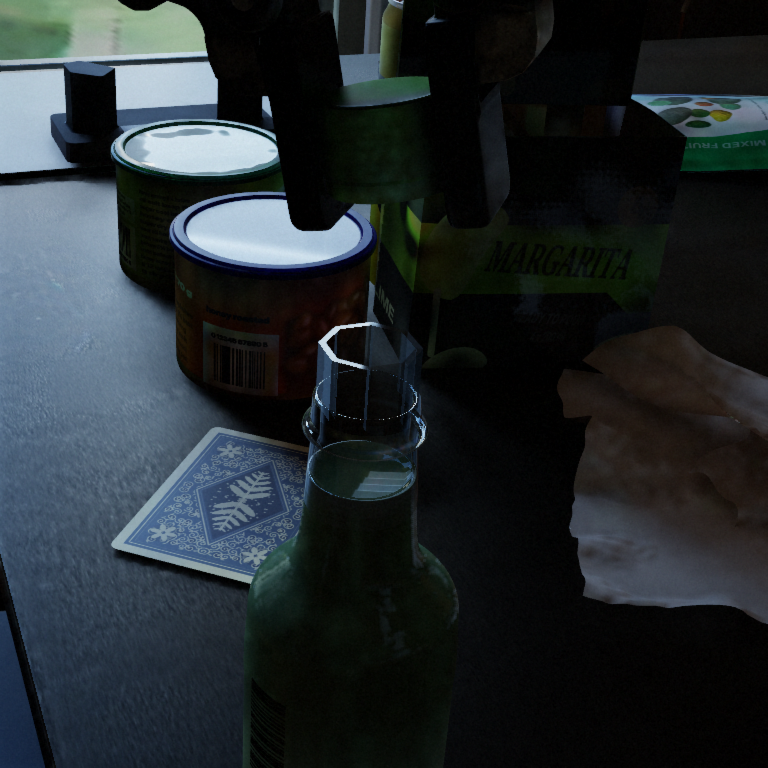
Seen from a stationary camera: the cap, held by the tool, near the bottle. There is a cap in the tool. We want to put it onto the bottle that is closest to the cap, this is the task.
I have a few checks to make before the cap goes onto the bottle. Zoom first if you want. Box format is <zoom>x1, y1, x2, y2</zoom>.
<zoom>130, 0, 570, 440</zoom>
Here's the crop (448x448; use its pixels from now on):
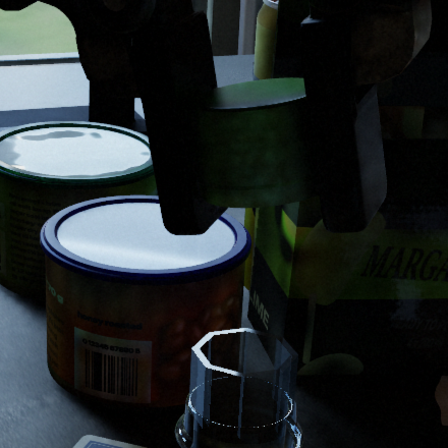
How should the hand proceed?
Swing the cap's top 11 degrees to the right and 5 degrees nearer to the camera, pivoting on its leading end. Move the cap 2.5 mm to the left and 6.7 mm nearer to the camera. Then push it straight on.
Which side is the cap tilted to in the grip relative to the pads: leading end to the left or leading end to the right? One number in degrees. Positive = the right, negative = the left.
0
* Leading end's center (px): (269, 187)
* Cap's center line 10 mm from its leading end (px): (263, 134)
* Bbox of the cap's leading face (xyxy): [201, 168, 337, 208]
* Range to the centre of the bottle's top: 25.3 cm
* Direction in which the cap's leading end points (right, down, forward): [0.12, 0.91, 0.40]
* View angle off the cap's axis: 75 degrees
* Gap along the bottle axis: 31.2 mm
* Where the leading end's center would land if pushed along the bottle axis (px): (258, 337)
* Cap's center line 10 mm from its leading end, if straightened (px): (273, 135)
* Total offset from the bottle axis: 7.2 mm
